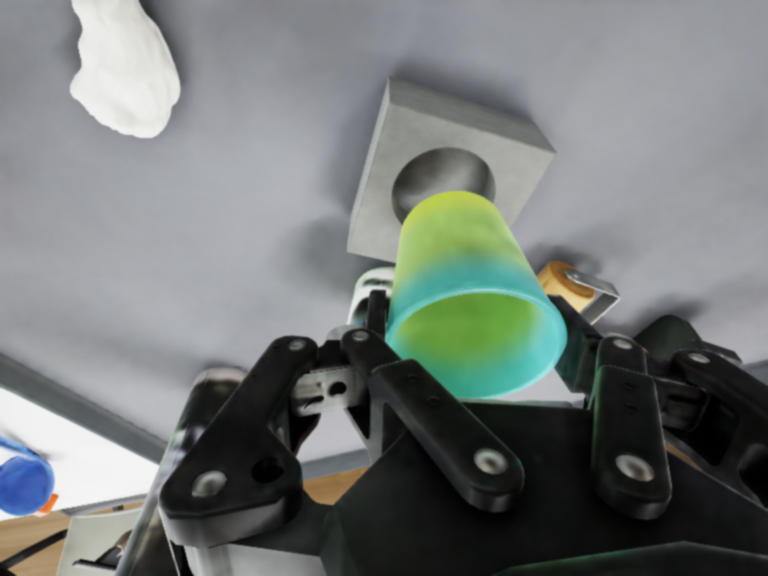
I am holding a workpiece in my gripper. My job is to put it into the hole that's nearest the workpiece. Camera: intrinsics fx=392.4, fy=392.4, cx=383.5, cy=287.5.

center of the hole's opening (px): (443, 197)
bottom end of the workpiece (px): (451, 234)
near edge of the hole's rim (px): (433, 149)
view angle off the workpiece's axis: 36°
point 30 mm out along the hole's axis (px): (449, 229)
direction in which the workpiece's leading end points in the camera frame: [0.03, -0.68, 0.73]
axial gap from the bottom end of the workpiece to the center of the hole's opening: 24 mm
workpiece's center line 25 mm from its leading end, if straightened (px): (457, 266)
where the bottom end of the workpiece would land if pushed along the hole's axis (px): (446, 209)

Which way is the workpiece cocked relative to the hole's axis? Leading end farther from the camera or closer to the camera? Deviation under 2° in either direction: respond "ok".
ok

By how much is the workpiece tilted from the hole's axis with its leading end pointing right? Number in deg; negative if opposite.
1

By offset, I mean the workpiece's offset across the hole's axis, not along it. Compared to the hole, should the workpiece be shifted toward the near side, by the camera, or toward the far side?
Toward the near side, 8 mm.
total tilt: 1°
